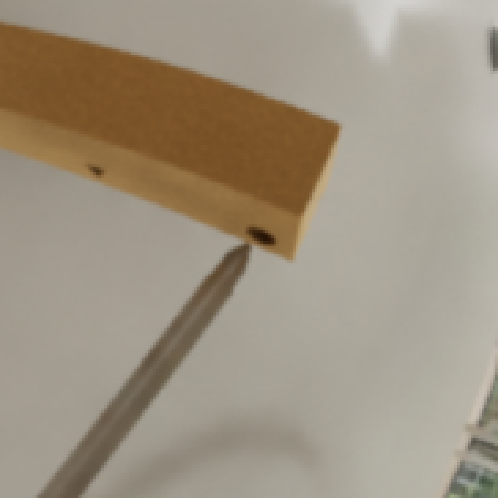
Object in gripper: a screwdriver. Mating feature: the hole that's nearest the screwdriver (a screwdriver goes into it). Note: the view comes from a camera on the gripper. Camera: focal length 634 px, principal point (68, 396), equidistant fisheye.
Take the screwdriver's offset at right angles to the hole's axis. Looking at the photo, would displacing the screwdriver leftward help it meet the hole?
No
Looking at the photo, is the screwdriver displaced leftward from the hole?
Yes
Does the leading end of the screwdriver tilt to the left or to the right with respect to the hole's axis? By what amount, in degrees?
right, 9°
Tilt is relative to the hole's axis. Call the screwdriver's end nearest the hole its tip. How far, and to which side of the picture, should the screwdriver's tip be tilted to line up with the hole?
9° to the left
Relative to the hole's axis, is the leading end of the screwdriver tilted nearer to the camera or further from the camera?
further
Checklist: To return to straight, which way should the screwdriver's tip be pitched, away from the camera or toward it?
The tip should be pitched 11° toward the camera.
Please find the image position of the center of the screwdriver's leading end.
(248, 245)
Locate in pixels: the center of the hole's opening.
(261, 236)
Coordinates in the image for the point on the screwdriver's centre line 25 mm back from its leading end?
(187, 327)
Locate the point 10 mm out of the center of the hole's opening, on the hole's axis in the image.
(243, 273)
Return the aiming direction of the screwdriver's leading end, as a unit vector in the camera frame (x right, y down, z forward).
[0.61, -0.77, 0.18]
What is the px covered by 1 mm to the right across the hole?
4.4
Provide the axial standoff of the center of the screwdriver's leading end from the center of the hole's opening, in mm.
4.1 mm
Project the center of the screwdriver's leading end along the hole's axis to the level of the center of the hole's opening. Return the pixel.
(255, 230)
